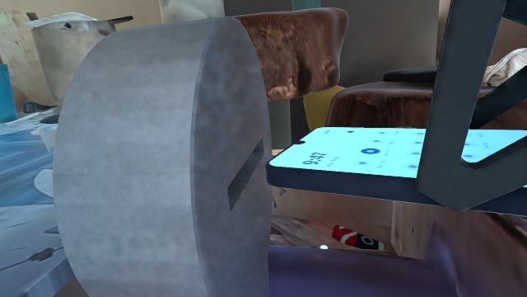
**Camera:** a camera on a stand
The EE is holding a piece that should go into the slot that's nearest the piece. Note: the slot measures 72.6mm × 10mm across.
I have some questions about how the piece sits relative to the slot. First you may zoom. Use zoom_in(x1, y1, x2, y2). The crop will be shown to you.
zoom_in(130, 27, 400, 297)
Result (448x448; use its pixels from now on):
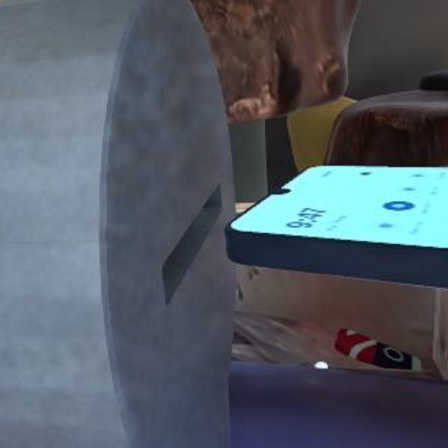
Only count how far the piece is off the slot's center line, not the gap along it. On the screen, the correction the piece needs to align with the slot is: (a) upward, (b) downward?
(b) downward
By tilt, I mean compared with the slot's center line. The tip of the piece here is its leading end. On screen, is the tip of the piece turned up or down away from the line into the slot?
up
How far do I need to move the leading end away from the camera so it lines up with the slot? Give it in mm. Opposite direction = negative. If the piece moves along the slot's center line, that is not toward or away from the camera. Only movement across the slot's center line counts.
-14.3
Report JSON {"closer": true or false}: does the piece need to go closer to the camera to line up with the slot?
{"closer": true}
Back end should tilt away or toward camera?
away
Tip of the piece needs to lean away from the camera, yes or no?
No
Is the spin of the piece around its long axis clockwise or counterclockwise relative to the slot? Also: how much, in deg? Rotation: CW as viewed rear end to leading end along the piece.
0 degrees
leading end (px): x=269, y=204
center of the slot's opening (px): x=199, y=231
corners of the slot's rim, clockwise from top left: x=220, y=182, x=222, y=209, x=166, y=307, x=161, y=266
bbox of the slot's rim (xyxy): [161, 182, 222, 307]
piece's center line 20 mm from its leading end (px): x=332, y=208
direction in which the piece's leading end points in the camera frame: [-0.88, -0.05, 0.48]
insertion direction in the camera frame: [-0.98, 0.03, 0.19]
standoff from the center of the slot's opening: 18.9 mm
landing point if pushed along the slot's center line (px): x=209, y=206
